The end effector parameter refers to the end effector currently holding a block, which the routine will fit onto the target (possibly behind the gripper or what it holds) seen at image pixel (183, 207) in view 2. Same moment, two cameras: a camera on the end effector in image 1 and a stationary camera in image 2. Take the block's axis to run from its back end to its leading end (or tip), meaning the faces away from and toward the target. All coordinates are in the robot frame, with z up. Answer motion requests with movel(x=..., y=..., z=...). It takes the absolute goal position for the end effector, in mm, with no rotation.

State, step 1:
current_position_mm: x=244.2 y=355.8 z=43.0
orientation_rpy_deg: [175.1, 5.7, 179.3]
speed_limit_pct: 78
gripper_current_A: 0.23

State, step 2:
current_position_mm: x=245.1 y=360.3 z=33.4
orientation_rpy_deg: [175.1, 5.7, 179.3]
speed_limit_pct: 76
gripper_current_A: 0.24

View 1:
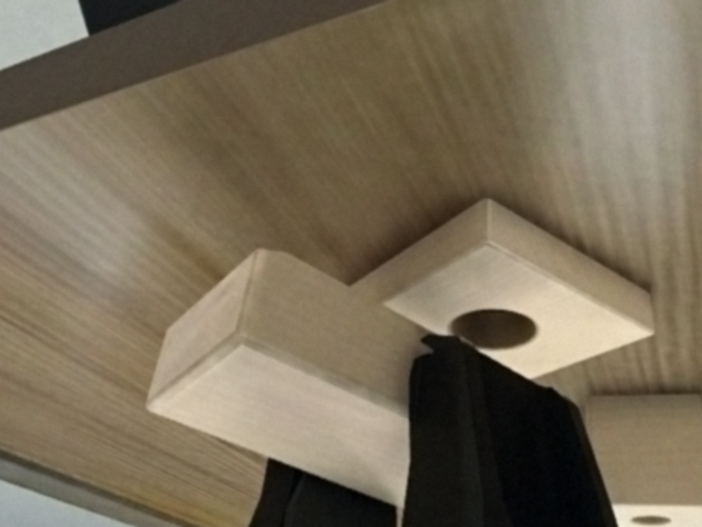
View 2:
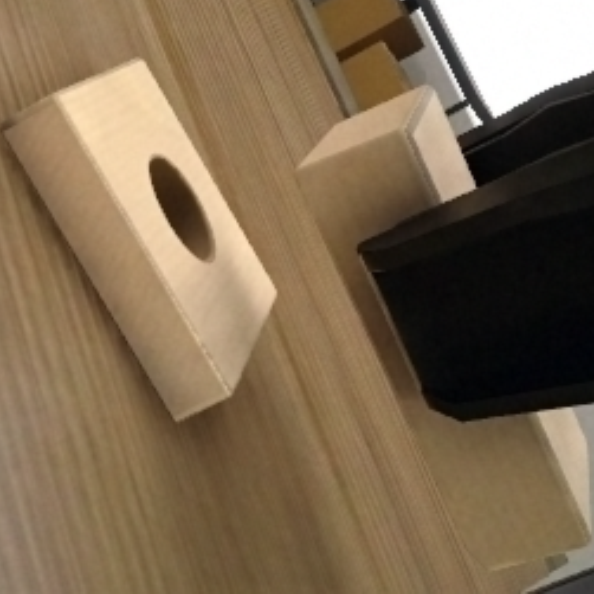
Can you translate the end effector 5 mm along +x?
movel(x=250.1, y=360.3, z=33.4)
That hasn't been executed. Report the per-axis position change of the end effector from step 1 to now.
x=0.9 y=4.5 z=-9.6
